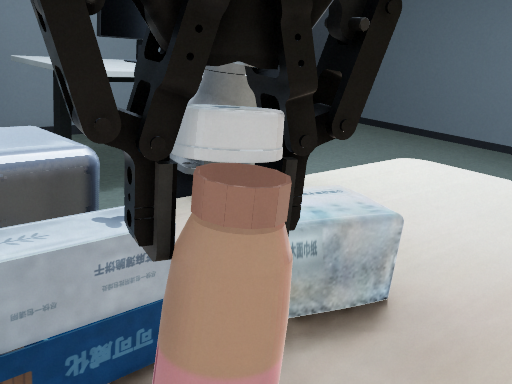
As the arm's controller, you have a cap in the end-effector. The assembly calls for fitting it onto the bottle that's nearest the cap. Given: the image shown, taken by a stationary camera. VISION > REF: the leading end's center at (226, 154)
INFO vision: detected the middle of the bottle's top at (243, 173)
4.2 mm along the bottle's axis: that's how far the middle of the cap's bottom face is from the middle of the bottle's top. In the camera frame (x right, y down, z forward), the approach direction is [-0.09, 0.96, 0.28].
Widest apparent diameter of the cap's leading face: 111 px
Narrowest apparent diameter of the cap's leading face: 14 px
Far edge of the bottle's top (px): (243, 162)
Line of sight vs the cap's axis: 83°
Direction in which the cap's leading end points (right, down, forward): [-0.06, 0.98, 0.19]
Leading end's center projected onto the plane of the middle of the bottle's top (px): (225, 166)
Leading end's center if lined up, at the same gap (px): (244, 162)
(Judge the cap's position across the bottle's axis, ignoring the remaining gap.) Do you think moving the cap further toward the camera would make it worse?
No
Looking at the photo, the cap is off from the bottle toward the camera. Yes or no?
No
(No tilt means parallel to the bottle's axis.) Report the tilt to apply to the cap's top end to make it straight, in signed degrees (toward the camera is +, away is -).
+5°
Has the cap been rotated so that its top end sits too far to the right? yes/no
no
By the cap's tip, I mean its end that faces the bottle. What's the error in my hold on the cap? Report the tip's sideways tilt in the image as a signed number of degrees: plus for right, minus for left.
2°
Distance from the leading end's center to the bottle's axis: 1.1 cm
